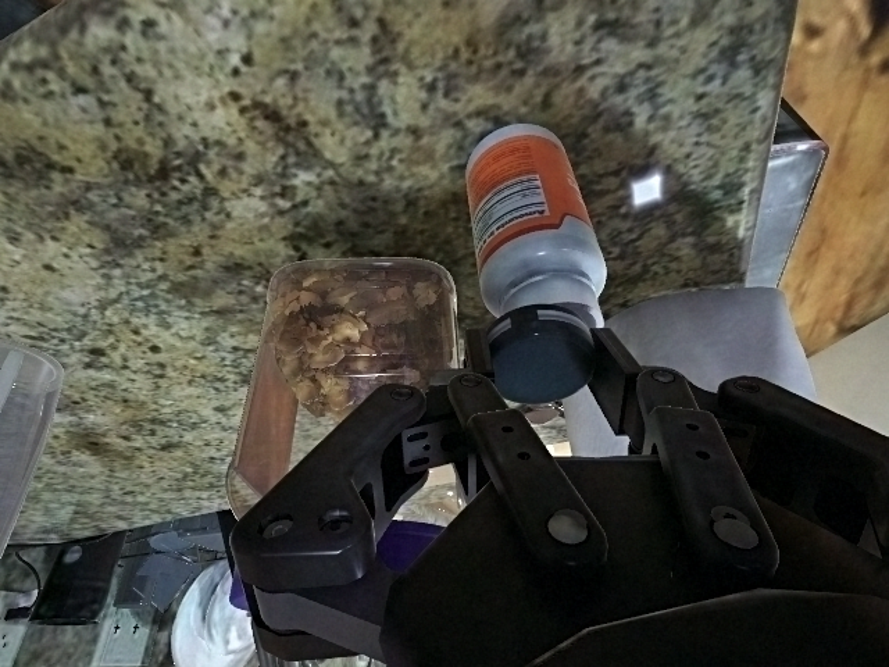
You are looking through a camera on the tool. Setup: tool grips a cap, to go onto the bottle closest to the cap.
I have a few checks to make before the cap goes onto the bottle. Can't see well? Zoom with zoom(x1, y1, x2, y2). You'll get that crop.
zoom(430, 220, 680, 470)
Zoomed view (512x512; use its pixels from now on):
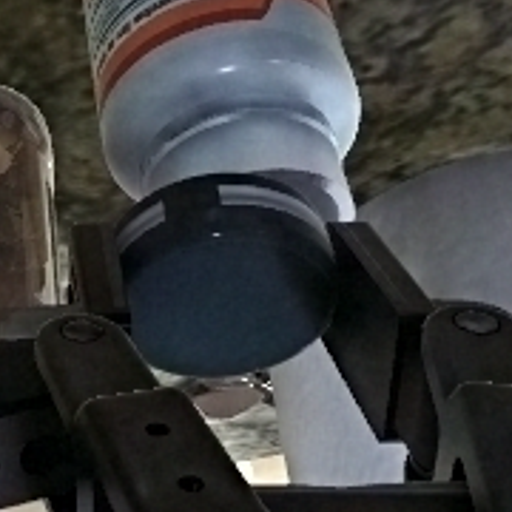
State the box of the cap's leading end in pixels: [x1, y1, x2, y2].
[104, 170, 324, 323]
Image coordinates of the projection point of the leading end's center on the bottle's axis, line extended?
[259, 258]
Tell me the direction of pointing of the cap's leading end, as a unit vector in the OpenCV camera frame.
[0.00, -0.70, 0.71]
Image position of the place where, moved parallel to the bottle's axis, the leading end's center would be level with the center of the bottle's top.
[208, 226]
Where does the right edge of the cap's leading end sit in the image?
[325, 230]
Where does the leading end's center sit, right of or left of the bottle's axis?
left
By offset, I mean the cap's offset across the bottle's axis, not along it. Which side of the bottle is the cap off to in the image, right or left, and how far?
Left, 7.6 mm
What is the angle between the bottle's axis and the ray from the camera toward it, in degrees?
56
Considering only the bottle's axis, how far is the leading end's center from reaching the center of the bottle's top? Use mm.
5.8 mm
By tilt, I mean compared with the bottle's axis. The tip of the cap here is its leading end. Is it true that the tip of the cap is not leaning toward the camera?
Yes
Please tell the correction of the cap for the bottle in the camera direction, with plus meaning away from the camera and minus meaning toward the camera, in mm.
+4.8 mm
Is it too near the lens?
Yes
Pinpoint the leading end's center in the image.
[213, 253]
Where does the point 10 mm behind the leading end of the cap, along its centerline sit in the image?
[221, 295]
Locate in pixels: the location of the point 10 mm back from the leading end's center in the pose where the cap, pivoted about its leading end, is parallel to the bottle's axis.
[223, 301]
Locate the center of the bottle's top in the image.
[253, 232]
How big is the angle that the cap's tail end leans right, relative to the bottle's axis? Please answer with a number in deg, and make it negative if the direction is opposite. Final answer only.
0
